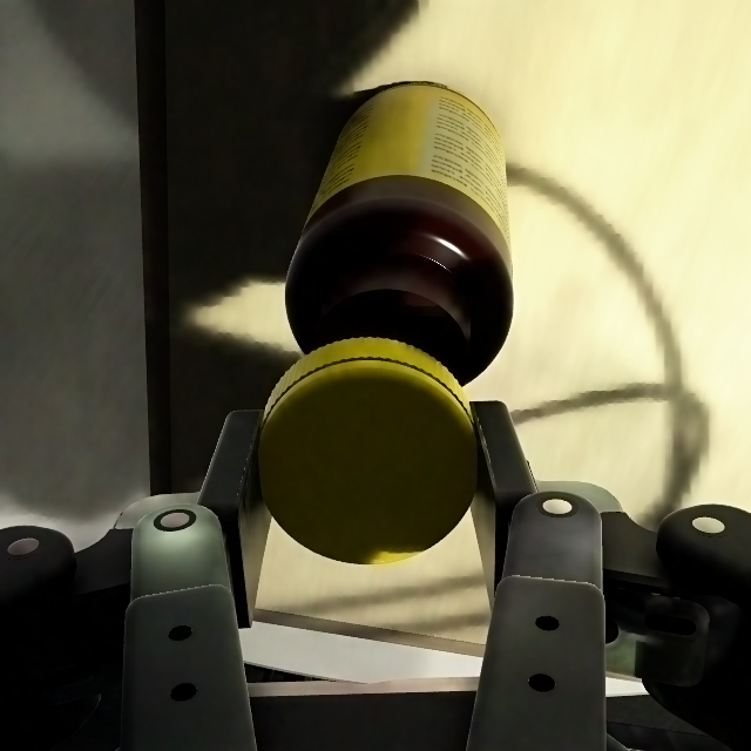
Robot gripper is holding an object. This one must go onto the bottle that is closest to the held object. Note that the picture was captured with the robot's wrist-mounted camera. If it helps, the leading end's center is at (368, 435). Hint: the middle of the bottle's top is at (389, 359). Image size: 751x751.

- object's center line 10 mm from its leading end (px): (368, 460)
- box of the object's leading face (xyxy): [262, 336, 474, 526]
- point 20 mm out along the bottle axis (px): (380, 418)
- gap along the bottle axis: 17.7 mm
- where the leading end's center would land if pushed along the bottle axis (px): (377, 382)
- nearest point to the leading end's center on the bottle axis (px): (381, 411)

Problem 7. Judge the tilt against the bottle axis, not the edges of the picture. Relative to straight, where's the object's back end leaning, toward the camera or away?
It's leaning toward the camera.

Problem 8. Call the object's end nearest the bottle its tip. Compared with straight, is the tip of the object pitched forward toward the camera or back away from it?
The tip is pitched back away from the camera.

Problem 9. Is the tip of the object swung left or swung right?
It's swung left.

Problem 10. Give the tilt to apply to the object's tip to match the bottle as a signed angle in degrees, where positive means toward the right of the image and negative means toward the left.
+4.4°

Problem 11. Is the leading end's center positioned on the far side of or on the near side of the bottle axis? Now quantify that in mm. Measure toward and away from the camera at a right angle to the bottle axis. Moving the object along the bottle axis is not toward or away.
far side, 6.3 mm
